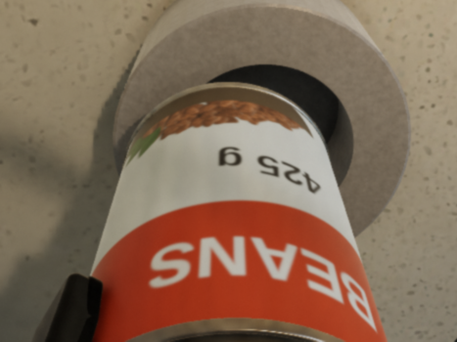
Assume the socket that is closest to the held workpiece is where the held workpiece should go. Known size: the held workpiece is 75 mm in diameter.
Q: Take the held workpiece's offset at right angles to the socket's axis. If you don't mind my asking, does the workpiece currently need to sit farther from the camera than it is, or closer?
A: farther

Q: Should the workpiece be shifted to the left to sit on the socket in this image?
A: No

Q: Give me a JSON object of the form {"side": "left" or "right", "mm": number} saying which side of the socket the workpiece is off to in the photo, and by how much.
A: {"side": "left", "mm": 14.3}
